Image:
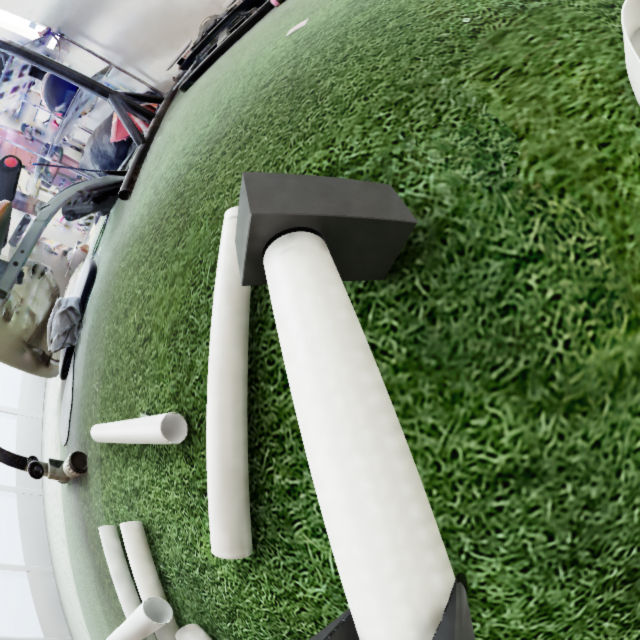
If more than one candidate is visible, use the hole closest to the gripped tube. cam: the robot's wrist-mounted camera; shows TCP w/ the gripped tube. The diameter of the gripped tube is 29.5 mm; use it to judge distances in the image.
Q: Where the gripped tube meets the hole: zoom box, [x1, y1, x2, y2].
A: [160, 140, 470, 450]
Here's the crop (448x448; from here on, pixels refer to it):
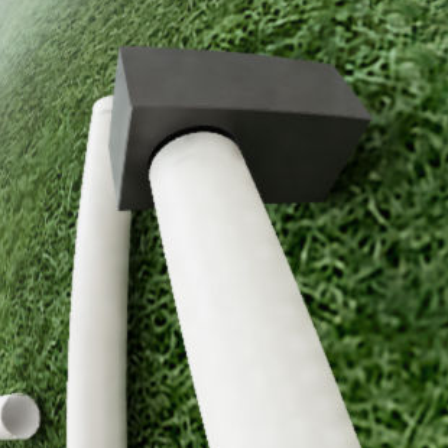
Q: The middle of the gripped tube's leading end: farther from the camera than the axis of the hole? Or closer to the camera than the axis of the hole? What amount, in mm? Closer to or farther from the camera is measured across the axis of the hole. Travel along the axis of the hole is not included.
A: 0.5 mm closer
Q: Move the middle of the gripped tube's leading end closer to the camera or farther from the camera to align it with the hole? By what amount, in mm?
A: 0.5 mm farther
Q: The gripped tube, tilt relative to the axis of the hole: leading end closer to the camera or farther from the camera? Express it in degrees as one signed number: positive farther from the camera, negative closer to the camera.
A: 6
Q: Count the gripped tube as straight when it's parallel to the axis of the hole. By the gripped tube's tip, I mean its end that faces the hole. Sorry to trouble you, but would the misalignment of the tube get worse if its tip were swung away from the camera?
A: Yes
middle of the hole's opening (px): (194, 162)
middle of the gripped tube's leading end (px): (196, 170)
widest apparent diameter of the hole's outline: 95 px
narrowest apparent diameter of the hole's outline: 65 px
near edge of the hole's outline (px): (183, 128)
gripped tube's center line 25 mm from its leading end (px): (214, 228)
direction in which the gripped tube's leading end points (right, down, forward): [-0.25, -0.77, 0.59]
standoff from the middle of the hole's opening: 4.1 mm
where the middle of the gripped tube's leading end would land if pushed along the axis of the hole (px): (193, 161)
